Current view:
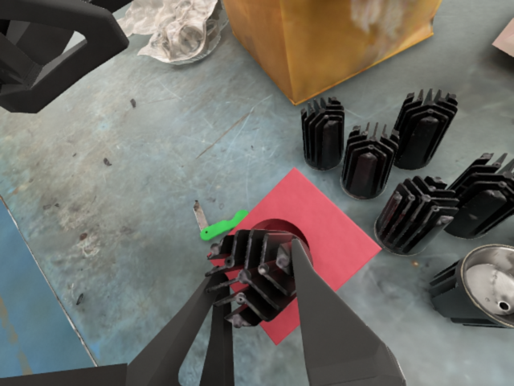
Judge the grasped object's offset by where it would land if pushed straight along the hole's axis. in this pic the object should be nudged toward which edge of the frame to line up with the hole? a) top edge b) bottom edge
a

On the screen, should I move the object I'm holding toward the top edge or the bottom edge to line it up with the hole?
top

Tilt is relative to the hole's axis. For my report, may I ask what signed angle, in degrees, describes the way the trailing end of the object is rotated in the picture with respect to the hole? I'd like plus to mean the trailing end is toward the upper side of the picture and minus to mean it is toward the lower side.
+3°

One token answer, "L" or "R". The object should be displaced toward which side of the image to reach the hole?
L

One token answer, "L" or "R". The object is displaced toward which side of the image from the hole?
R

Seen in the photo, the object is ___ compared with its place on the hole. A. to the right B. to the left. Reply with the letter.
A
